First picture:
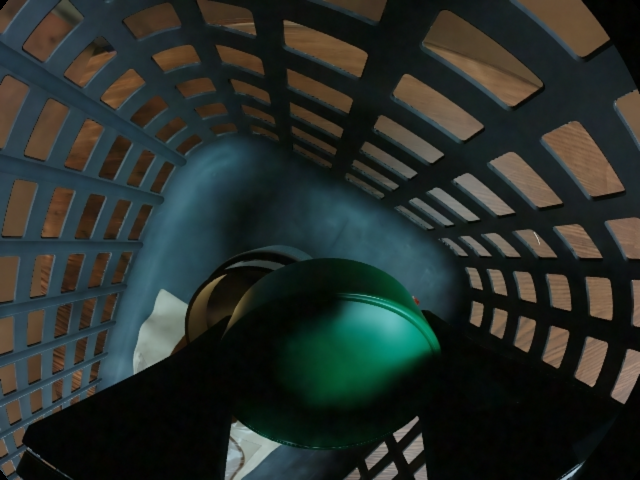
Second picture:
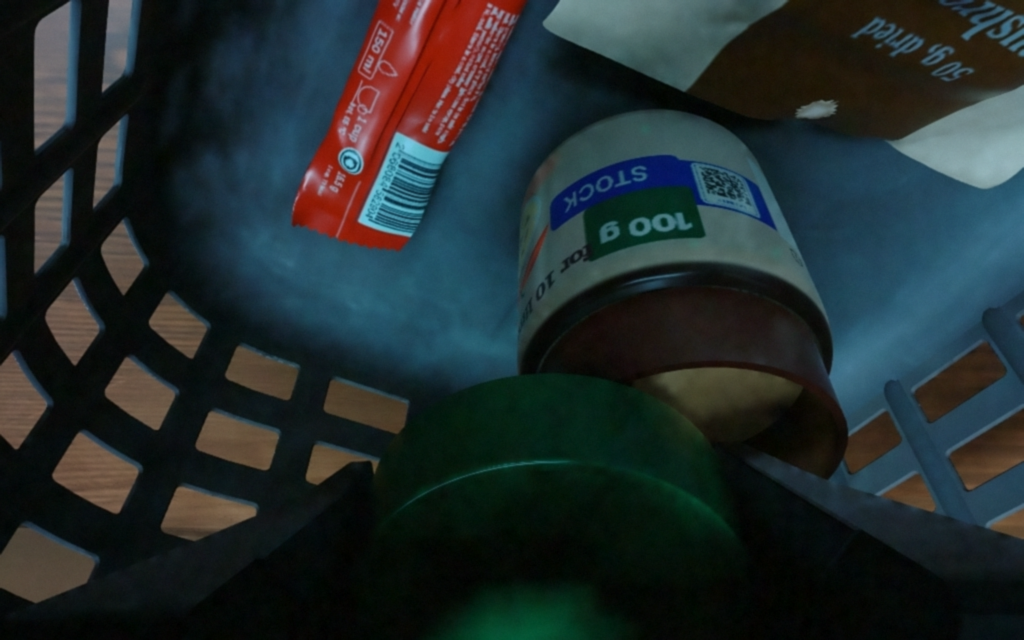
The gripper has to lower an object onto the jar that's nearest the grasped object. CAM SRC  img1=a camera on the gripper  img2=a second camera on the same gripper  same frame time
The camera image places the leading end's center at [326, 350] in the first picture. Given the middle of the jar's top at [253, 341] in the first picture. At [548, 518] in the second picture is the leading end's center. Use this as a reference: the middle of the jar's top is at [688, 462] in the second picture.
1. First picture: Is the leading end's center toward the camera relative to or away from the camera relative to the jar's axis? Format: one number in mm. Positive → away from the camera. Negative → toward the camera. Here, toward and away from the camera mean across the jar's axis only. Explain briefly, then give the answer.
The first picture: leading end at [326, 350], jar at [253, 341]
The second picture: leading end at [548, 518], jar at [688, 462]
Let g be the gap along the axis, d the offset away from the first picture's camera, and s the offset to the right in the first picture
s ≈ 26.4 mm
In the first picture it looks -9.0 mm out along the axis: 0.45 g + 0.86 d - 0.24 s = -9.0
In the second picture it looks 6.4 mm out along the axis: 0.84 g - 0.49 d - 0.24 s = 6.4
Solving: g = 10.2 mm, d = -8.5 mm
Final answer: -8.5
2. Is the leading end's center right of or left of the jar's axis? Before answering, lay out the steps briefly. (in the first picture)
Leading end at [326, 350], jar at [253, 341]
Gap along the axis ≈ 10.4 mm
Pushed straight on, it lands at [325, 338]
Its miss has a component of 70.1 px right
Scale that way ≈ 2.65 px/mm
Offset = 70.1 / 2.65 = 26.5 mm
Final answer: right
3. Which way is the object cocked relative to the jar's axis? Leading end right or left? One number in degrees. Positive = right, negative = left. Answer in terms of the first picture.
-3
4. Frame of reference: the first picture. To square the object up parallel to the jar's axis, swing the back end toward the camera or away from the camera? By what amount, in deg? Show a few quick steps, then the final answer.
Leading end at [326, 350]
20 mm back along its center line: [329, 393]
If it were straight, that would be at [329, 380]
The difference has a component of 13.5 px away from the camera
At about 2.97 px/mm, that's 13.5 / 2.97 = 4.5 mm
Its back end leans asin(4.5 / 20) = 13° that way, so its leading end points toward the camera
Final answer: toward, 13°
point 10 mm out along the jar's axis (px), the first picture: [247, 352]
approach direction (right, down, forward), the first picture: [-0.01, -0.04, 1.00]
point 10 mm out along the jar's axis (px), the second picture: [697, 507]
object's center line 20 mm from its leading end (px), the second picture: [550, 609]
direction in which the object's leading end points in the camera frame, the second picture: [0.02, -0.52, 0.86]
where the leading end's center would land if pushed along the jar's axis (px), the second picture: [546, 471]
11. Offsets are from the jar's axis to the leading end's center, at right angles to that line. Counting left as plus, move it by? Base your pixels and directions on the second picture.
-27.8 mm
